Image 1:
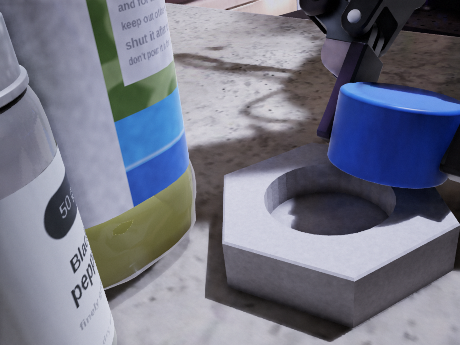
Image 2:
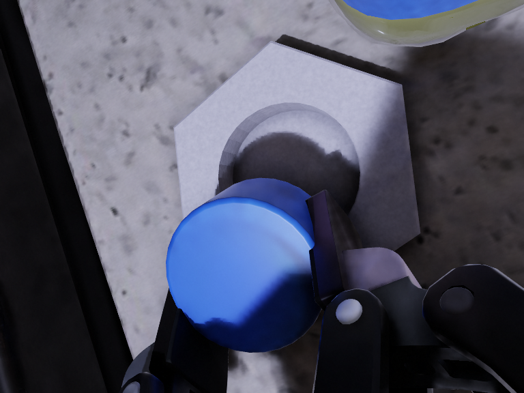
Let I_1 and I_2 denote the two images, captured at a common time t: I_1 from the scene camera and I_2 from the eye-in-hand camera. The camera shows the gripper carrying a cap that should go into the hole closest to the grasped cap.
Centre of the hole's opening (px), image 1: [328, 195]
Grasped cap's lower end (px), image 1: [385, 166]
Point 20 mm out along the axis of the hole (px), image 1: [328, 146]
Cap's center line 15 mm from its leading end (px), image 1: [394, 126]
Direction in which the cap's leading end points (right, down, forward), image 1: [-0.10, 0.92, 0.37]
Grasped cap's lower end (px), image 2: [266, 244]
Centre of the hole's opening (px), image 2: [285, 175]
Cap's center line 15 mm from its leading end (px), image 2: [253, 262]
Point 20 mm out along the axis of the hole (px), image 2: [267, 171]
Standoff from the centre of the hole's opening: 7.5 mm
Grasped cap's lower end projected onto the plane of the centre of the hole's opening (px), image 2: [273, 242]
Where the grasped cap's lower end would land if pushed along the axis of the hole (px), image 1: [384, 183]
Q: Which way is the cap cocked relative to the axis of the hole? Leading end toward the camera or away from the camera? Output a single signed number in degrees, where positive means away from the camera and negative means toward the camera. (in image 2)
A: +2
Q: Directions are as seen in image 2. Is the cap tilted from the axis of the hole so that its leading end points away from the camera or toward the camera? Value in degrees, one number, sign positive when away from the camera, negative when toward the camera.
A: +2
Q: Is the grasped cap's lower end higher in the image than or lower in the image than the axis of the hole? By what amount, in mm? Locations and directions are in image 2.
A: Lower, 21.1 mm
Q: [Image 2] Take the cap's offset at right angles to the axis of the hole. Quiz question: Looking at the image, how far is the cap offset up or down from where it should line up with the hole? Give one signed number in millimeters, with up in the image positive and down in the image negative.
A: -21.1 mm
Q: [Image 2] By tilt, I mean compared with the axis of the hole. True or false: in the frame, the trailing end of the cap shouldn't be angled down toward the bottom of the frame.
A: True
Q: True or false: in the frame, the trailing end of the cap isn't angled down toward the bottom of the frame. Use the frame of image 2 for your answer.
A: False
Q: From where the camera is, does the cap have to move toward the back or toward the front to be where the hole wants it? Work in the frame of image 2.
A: front
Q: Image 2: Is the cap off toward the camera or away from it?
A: away
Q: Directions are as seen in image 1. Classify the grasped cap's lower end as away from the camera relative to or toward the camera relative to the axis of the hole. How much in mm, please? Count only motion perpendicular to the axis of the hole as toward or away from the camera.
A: Away, 9.7 mm
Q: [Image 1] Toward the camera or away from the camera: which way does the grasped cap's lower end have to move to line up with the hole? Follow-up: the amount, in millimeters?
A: Toward, 9.7 mm
